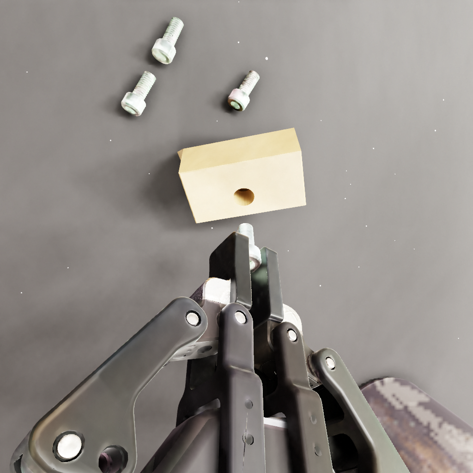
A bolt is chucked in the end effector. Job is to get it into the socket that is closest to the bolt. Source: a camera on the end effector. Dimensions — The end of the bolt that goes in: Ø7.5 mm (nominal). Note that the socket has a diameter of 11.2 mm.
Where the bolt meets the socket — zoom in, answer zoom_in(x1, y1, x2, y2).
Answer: zoom_in(190, 180, 290, 280)
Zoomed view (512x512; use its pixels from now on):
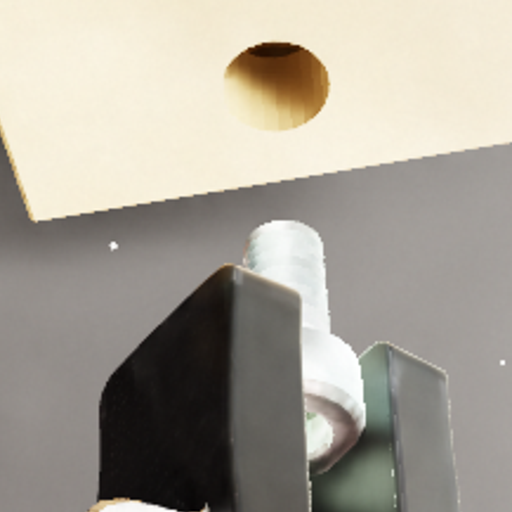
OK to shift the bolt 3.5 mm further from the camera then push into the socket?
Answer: No. That move goes the wrong way. Shift the bolt 3.5 mm nearer to the camera. Then push it straight in.
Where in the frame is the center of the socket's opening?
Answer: (275, 87)
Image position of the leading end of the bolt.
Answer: (283, 250)
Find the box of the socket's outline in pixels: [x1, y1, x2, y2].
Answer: [220, 41, 330, 131]
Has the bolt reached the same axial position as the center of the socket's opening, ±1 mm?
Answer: no
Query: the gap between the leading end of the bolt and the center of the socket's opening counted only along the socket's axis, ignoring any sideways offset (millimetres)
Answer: 21.9
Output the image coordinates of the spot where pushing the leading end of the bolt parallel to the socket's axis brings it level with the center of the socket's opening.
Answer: (276, 115)
